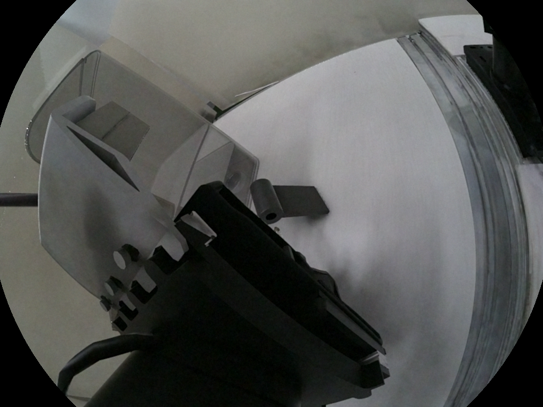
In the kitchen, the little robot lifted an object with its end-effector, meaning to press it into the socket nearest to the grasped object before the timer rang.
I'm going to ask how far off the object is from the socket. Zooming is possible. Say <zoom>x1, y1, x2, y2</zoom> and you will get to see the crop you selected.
<zoom>220, 170, 320, 270</zoom>
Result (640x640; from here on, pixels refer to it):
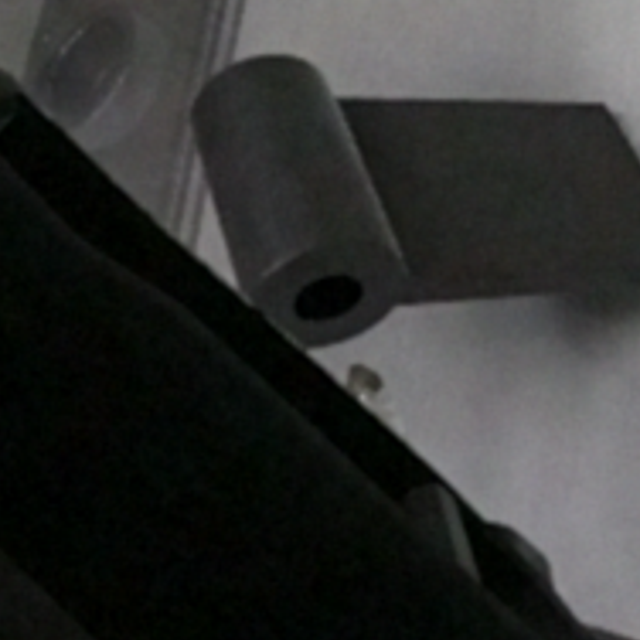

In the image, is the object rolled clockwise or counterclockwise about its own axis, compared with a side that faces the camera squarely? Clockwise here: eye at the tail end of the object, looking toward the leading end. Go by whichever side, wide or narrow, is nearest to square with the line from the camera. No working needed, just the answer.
Clockwise

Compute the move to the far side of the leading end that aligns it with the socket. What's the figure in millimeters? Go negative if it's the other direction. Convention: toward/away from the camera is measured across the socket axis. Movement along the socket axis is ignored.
-7.7

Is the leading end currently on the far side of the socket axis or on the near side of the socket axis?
Far side

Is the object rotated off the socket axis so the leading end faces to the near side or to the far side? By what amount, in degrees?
7.2° to the far side
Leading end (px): [355, 367]
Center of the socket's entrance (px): [328, 298]
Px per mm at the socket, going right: 6.7
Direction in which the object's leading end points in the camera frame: [-0.26, -0.62, 0.74]
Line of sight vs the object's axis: 49.3°
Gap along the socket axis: 8.1 mm
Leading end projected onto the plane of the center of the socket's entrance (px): [340, 326]
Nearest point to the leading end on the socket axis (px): [343, 340]
